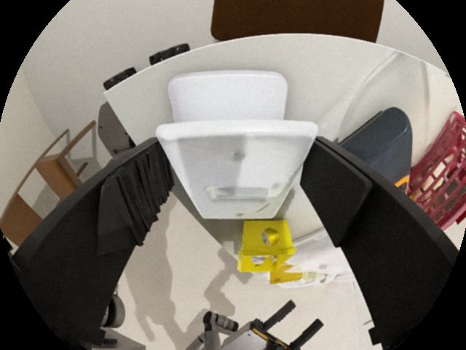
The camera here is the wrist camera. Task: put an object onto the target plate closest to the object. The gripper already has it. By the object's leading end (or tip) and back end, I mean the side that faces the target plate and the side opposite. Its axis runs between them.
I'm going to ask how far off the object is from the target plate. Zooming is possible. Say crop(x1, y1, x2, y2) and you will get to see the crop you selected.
crop(90, 30, 380, 320)
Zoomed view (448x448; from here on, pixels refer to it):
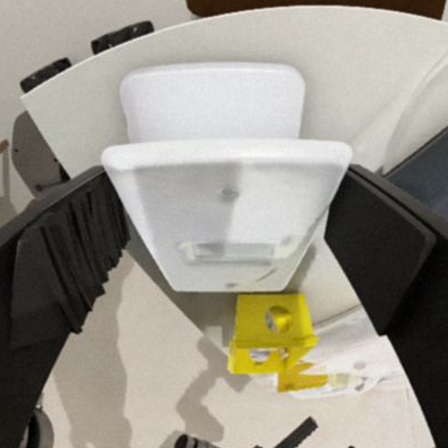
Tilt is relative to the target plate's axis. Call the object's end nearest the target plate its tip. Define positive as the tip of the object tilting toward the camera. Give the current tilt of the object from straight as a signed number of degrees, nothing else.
11.5
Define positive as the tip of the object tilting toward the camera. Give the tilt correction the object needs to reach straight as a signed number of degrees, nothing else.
-11.5
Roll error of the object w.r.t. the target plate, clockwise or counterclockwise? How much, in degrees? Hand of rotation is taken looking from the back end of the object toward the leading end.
counterclockwise, 0.4 degrees
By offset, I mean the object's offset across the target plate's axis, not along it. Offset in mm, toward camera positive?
-10 mm
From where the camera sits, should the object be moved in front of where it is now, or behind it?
in front
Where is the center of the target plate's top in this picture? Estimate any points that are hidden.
(215, 198)
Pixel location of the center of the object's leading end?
(228, 241)
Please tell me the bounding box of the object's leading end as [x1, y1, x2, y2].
[98, 140, 355, 284]
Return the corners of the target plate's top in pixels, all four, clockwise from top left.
(114, 76), (309, 71), (272, 270), (164, 270)
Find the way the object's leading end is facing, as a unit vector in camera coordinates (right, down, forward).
[0.00, -0.84, 0.55]
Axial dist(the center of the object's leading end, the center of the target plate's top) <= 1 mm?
no
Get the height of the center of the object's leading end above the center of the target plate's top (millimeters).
17 mm
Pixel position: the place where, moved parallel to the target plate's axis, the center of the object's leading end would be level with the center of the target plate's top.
(228, 215)
